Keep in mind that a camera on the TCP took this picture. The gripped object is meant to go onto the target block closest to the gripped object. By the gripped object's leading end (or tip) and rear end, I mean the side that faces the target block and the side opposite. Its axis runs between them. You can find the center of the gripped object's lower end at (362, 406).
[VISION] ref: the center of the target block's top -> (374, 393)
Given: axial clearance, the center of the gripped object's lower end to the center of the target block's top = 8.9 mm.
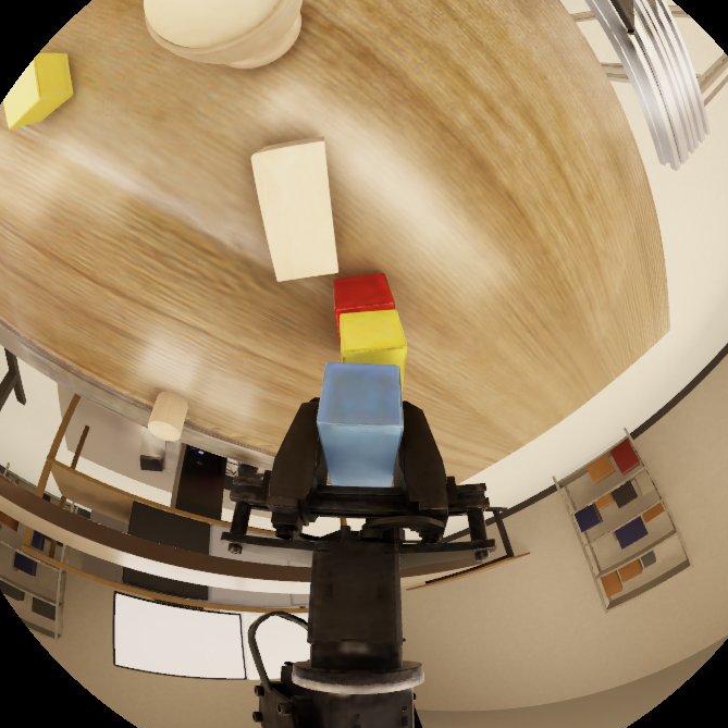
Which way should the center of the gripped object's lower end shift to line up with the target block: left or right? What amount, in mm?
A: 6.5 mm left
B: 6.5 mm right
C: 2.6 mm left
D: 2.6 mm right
B
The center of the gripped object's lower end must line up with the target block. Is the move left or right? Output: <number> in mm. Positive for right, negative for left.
6.5
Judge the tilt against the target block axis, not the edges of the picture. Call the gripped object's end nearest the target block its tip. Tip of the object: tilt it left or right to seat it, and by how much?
Left by 9°
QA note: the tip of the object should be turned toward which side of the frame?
Left
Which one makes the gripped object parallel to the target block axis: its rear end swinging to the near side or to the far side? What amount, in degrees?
0 deg
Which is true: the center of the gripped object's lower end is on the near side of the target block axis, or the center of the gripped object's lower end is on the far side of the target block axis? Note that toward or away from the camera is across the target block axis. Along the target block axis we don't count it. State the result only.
Near side
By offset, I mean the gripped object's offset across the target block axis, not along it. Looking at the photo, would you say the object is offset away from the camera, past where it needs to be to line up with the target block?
No
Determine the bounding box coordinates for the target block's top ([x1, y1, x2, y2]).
[340, 346, 409, 429]
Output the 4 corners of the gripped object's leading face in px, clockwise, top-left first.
(325, 361), (400, 364), (390, 439), (335, 437)
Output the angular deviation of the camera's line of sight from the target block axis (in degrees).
52
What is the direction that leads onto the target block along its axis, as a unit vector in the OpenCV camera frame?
[-0.16, -0.67, 0.73]
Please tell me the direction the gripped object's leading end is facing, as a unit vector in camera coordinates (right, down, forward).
[0.00, -0.68, 0.73]
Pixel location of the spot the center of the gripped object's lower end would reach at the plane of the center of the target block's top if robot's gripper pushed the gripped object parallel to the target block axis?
(360, 392)
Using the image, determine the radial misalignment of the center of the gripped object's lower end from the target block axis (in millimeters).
7.1
